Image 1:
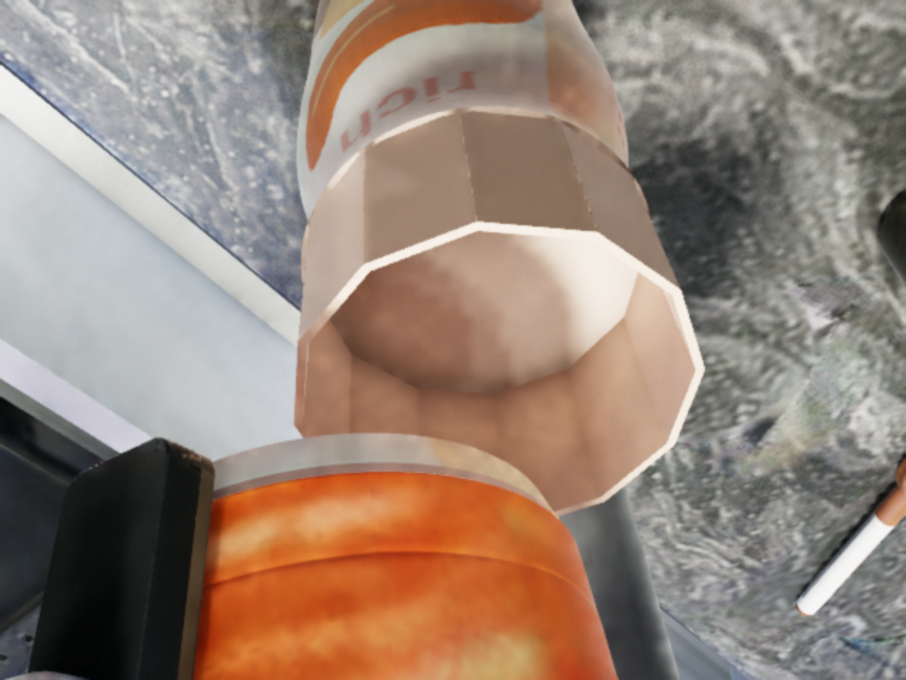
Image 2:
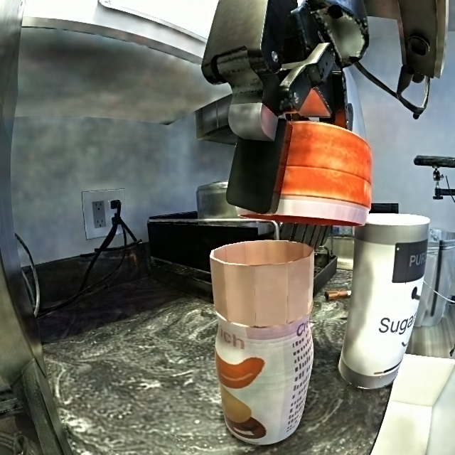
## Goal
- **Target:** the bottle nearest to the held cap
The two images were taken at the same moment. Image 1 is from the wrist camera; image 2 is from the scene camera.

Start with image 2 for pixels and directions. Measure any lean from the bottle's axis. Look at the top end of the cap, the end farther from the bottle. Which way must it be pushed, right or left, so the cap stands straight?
Left
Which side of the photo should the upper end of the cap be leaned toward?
The left.
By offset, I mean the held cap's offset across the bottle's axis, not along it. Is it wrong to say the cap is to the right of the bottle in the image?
No
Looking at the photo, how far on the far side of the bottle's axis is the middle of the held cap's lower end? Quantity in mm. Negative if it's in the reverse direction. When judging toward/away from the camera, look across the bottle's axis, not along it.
-19.3
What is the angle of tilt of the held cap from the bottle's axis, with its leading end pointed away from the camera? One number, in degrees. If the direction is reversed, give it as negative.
-9
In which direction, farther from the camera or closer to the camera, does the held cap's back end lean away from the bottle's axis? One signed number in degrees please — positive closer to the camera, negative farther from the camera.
-9
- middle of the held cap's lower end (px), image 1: (334, 564)
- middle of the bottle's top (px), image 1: (497, 398)
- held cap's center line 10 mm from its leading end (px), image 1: (340, 627)
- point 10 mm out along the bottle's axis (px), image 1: (504, 443)
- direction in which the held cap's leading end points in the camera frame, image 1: [-0.16, -0.74, 0.65]
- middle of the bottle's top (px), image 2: (261, 250)
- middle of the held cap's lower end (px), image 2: (300, 220)
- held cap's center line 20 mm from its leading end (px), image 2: (303, 182)
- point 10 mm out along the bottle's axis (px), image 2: (261, 234)
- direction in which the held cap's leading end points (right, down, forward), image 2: [-0.08, 1.00, 0.01]
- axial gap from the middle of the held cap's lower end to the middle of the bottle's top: 19.5 mm
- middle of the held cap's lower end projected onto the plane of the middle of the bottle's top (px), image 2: (301, 257)
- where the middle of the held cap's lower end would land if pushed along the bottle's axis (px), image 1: (338, 468)
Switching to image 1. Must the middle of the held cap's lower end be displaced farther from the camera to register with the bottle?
no
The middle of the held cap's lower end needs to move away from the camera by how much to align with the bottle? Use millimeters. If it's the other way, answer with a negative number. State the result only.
-14.0
